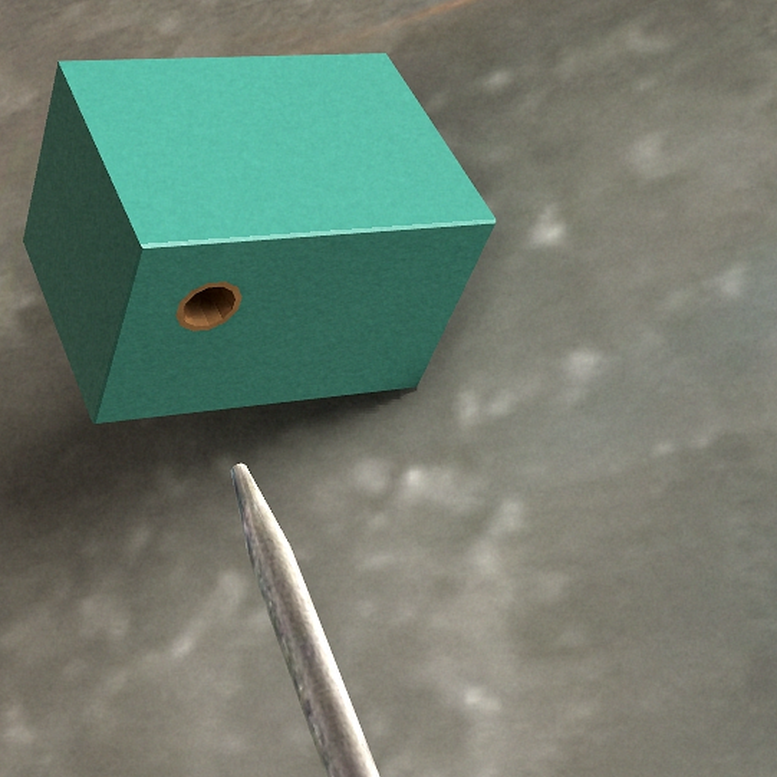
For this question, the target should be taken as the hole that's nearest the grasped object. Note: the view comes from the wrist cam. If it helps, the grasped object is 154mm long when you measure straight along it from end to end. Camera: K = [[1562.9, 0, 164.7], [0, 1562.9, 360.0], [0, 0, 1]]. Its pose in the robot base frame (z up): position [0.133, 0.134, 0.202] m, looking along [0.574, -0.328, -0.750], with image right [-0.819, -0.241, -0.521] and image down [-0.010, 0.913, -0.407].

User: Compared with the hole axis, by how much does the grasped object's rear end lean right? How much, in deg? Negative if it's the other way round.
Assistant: -3

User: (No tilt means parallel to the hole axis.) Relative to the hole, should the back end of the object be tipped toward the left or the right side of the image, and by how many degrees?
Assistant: Toward the right side, 3 degrees

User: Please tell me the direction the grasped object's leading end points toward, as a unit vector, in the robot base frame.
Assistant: [0.61, -0.78, -0.14]

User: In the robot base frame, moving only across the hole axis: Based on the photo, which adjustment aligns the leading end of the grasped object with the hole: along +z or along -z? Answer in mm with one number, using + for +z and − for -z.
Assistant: -3.7

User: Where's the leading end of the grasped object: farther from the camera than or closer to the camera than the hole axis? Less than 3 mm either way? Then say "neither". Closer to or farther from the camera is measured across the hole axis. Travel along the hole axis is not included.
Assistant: neither

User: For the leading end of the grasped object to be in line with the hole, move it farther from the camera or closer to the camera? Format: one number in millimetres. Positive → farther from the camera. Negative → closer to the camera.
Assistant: 2.3

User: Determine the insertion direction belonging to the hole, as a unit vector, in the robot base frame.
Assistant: [0.62, -0.79, 0.00]

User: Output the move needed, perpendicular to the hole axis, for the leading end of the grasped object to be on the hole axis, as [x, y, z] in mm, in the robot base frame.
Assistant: [-3.4, -2.7, -3.7]

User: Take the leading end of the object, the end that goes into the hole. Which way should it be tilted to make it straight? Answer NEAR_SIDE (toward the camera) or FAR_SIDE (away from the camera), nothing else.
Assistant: NEAR_SIDE

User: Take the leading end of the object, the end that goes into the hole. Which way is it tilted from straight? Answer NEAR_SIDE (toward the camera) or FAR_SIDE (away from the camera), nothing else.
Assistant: FAR_SIDE

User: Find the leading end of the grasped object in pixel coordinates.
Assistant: (238, 469)

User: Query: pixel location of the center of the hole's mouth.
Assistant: (209, 306)

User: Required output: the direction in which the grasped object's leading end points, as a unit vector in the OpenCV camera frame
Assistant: [-0.23, -0.66, 0.71]

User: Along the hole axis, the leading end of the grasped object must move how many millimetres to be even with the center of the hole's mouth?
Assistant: 27.0 mm

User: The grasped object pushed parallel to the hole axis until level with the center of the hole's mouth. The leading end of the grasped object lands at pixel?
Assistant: (168, 313)

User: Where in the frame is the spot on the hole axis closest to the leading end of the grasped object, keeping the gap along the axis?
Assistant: (281, 460)
